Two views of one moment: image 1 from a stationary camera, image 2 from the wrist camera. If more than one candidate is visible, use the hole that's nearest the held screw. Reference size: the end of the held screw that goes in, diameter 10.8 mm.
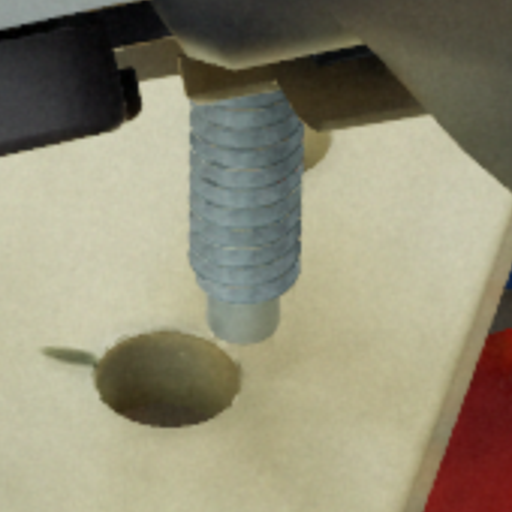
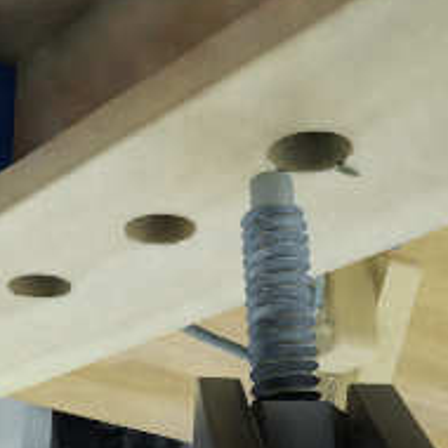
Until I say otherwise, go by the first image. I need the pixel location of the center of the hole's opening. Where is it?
(167, 377)
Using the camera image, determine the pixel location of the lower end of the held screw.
(243, 323)
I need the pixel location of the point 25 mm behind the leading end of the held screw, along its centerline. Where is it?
(246, 125)
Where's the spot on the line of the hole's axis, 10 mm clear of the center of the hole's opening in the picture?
(169, 300)
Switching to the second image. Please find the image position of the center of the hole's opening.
(309, 152)
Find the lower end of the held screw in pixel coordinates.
(270, 179)
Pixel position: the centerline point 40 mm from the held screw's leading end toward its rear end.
(287, 409)
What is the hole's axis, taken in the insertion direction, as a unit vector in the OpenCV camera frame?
[0.01, -0.92, 0.38]
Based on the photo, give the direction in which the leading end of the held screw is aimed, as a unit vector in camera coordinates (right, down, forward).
[-0.01, -0.93, 0.37]
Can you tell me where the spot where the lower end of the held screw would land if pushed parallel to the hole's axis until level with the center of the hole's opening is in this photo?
(269, 147)
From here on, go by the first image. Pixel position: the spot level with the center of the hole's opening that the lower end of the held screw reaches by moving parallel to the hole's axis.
(240, 369)
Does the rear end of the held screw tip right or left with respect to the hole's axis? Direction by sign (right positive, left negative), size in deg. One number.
-1
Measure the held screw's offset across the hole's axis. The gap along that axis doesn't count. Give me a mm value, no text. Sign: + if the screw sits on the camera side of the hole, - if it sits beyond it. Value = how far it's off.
-1.5
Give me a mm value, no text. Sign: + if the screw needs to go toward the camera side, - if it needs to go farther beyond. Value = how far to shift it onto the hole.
1.5
